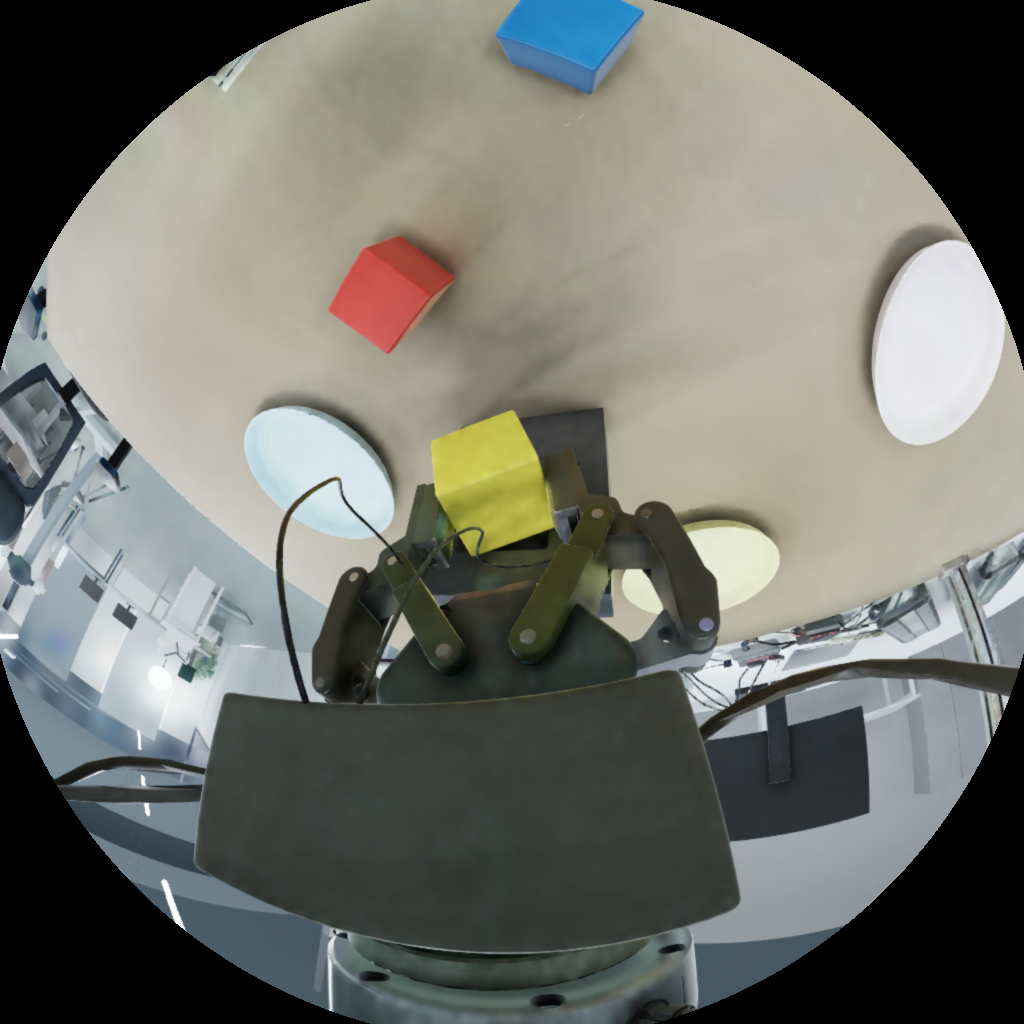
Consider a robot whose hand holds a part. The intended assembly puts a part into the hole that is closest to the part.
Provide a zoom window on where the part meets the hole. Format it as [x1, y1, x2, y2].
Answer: [460, 420, 660, 620]
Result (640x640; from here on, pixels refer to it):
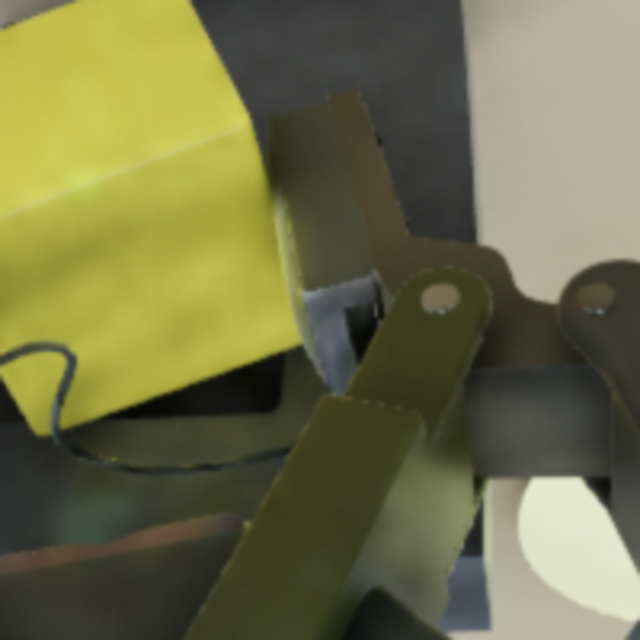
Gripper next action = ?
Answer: Roll the part 22° clockwise, as seen from its rear end. Then slide it straight in.
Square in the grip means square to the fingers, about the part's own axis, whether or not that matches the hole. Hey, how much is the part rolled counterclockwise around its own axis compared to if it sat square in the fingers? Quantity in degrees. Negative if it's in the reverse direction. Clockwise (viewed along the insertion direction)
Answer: 10
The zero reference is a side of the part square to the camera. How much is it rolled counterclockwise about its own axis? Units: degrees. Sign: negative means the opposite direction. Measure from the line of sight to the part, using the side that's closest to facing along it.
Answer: -4
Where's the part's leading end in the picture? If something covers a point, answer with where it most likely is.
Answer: (145, 298)
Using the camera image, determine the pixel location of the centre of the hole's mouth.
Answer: (148, 301)
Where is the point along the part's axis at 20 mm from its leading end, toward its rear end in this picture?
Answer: (112, 220)
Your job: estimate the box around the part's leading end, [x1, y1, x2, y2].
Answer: [3, 173, 313, 445]
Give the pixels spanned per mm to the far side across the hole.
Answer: 3.8
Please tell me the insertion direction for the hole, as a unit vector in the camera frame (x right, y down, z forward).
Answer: [0.27, 0.66, 0.70]
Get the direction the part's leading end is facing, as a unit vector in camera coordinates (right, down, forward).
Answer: [0.27, 0.67, 0.70]
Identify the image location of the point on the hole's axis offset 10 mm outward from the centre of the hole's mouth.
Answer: (132, 263)
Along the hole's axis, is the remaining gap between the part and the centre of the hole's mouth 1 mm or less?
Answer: Yes
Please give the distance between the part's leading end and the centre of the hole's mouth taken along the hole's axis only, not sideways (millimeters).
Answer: 0.5
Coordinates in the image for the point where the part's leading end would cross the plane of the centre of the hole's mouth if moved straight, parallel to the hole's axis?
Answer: (145, 300)
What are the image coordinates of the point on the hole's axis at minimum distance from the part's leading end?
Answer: (147, 299)
